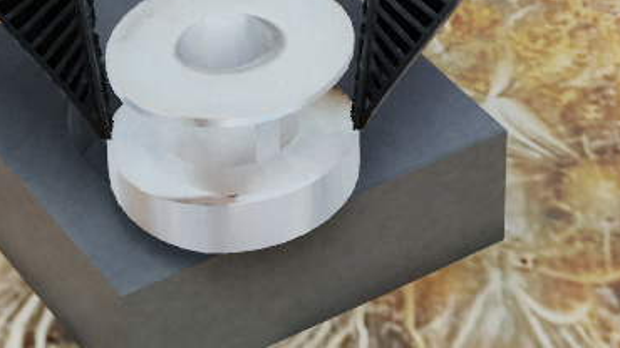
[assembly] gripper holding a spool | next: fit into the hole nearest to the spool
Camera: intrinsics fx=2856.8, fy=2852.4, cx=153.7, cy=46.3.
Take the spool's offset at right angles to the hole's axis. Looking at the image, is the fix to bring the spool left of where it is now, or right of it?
The fix is to bring it left.
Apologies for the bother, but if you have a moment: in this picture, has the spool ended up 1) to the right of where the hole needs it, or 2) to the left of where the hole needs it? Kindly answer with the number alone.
1
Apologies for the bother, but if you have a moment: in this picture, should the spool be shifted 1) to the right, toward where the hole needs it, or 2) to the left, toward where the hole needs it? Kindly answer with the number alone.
2
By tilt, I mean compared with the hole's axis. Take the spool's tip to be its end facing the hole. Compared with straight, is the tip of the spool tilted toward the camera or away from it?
The tip is tilted 4° toward the camera.
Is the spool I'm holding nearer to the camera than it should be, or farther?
It's nearer than it should be.
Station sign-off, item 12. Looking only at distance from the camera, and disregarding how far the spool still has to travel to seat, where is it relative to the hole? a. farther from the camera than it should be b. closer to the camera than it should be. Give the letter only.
b
